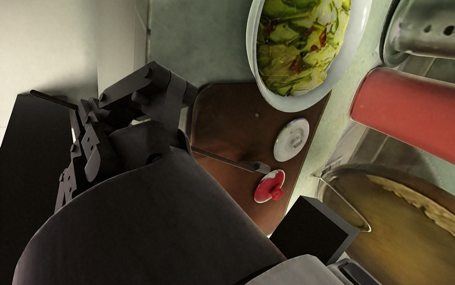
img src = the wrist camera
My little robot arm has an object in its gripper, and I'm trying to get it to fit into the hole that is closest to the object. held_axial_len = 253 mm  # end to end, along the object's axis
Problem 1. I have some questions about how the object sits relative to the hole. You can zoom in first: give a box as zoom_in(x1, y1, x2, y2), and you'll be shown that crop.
zoom_in(220, 120, 320, 220)
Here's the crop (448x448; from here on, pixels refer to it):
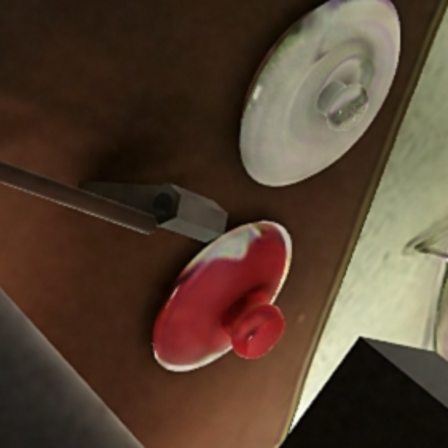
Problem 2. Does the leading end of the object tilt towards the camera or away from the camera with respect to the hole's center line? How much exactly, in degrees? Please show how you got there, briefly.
If it were straight, the object would be seen about 35° from end-on
It's seen about 39° from end-on
Its tail end leans 39 - 35 = 4° away from the camera, so its leading end points towards the camera
So: 4° towards
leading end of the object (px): (152, 225)
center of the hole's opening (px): (162, 203)
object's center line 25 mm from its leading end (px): (104, 208)
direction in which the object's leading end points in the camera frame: [0.68, 0.30, 0.67]
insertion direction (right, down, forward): [0.64, 0.28, 0.71]
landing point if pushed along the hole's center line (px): (155, 226)
